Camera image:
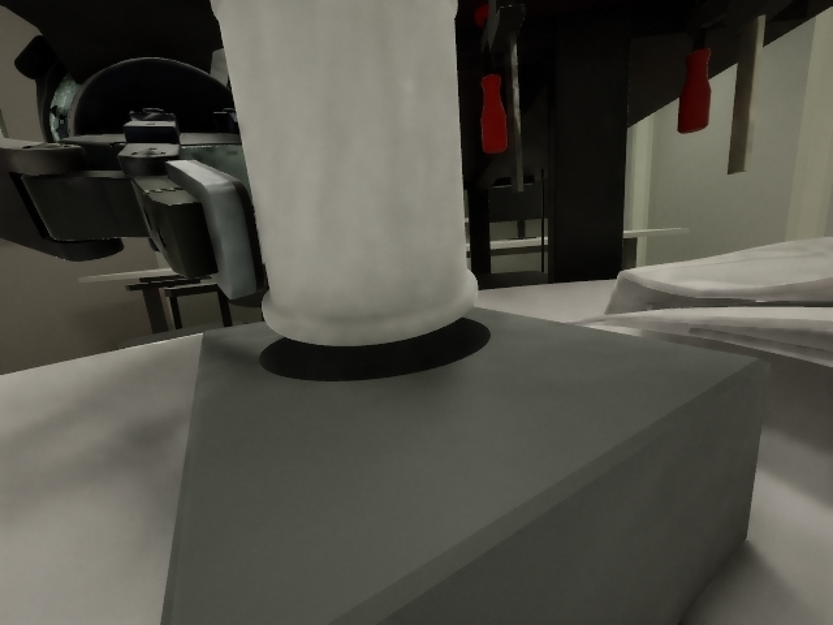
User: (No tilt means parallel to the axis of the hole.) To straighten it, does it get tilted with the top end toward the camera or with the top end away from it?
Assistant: Top away
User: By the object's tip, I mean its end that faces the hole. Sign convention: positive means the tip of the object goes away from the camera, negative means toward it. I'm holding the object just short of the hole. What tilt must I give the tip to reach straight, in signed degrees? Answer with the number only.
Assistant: -13
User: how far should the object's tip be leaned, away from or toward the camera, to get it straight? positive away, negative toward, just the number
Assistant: -13°
